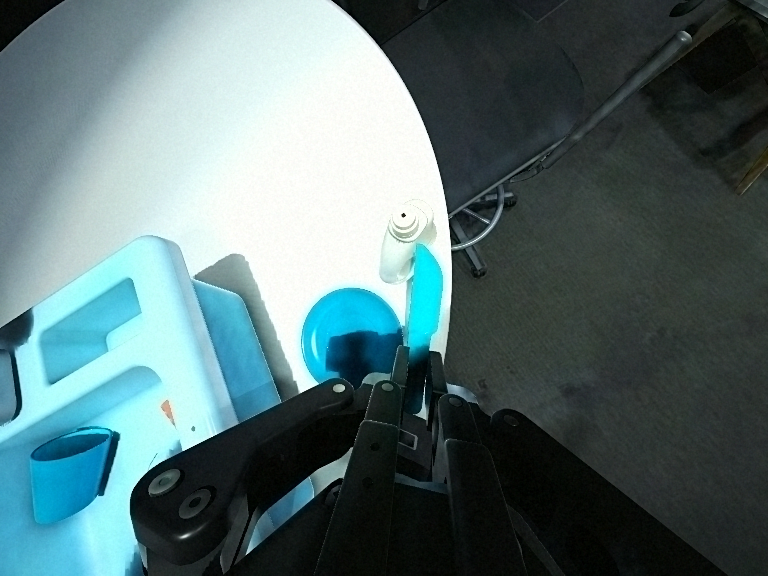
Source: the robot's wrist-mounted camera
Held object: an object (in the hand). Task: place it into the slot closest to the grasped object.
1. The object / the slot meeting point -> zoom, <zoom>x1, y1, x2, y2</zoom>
<zoom>320, 330, 480, 490</zoom>
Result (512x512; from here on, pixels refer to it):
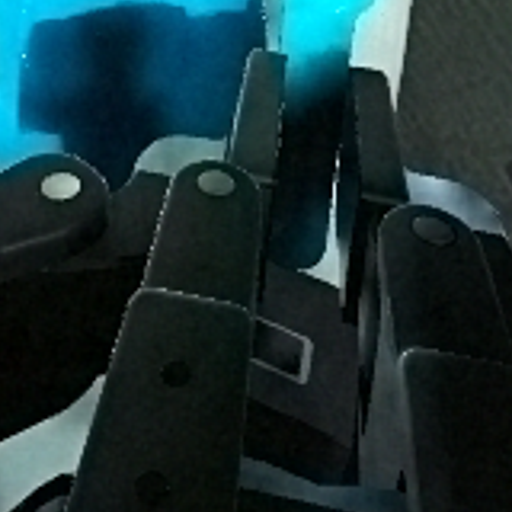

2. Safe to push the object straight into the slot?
Not yet. Swing the object's back end 9.5° to the right, pivoting on its leading end. Roll it 5.4° clockwise, as seen from its back end. Then push it straight in.

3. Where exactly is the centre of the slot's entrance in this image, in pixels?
[257, 339]

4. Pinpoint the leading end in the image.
[289, 265]

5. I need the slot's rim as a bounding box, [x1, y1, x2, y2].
[208, 302, 305, 378]

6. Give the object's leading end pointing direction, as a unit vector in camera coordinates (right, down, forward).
[-0.07, 0.97, 0.24]

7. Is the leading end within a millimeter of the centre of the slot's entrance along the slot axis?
no

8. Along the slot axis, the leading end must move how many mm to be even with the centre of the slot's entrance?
18.9 mm

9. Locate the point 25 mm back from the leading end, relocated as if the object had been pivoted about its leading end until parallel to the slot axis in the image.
[324, 159]

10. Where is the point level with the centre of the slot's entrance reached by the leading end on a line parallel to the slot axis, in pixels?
[265, 339]

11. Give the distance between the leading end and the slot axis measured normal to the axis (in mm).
1.7
